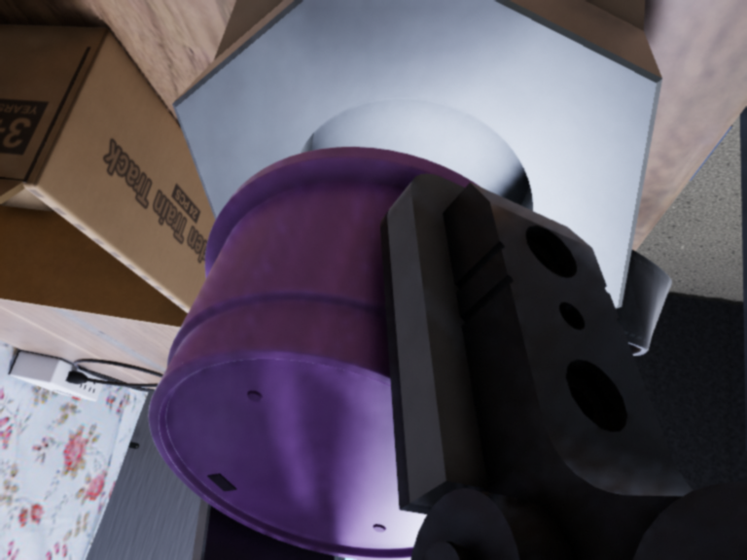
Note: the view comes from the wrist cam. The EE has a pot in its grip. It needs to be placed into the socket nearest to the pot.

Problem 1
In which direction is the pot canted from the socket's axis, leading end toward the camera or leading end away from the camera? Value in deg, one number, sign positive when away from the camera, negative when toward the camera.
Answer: 0

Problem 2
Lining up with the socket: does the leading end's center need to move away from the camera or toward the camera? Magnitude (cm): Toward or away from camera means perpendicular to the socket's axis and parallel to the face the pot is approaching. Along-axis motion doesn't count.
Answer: away, 1.63 cm
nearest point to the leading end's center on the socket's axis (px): (371, 360)
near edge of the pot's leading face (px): (409, 153)
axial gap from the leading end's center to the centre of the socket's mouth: 4.89 cm
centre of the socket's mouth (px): (408, 211)
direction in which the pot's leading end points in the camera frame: [0.20, -0.65, 0.73]
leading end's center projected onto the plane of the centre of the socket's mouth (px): (412, 153)
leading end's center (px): (374, 298)
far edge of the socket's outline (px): (386, 295)
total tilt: 1°
